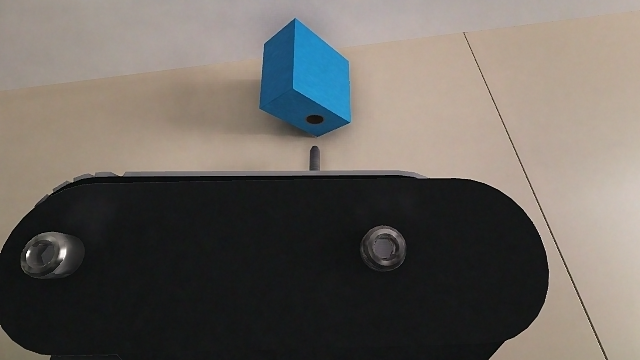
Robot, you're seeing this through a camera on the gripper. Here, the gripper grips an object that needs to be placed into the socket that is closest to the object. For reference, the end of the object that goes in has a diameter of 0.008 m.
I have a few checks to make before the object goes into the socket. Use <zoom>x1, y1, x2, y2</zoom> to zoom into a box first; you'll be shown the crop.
<zoom>250, 80, 350, 180</zoom>
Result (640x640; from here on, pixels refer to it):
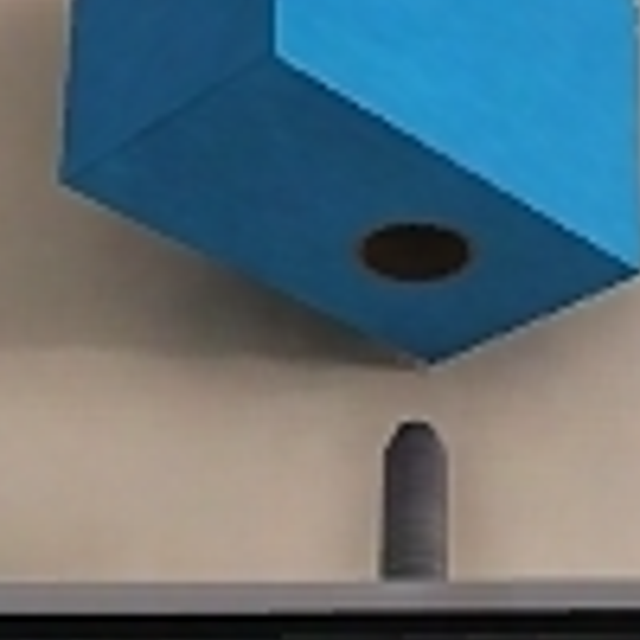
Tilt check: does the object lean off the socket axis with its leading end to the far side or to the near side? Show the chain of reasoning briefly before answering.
If it were straight, the object would be seen about 65° from end-on
It's seen about 51° from end-on
Its rear end leans 65 - 51 = 14° to the near side, so its leading end points to the far side
=> far side
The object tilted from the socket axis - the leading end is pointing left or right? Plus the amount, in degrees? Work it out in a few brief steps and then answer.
Leading end at (415, 431)
10 mm back along its center line: (414, 498)
If it were straight, that would be at (415, 507)
The difference has a component of 0.3 px left
At about 8.4 px/mm, that's 0.3 / 8.4 = 0.0 mm
Its rear end leans asin(0.0 / 10) = 0° that way
=> 0°
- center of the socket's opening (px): (414, 253)
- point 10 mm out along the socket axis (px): (414, 325)
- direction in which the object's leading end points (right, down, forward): [0.00, -0.84, 0.54]
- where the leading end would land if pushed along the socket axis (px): (416, 265)
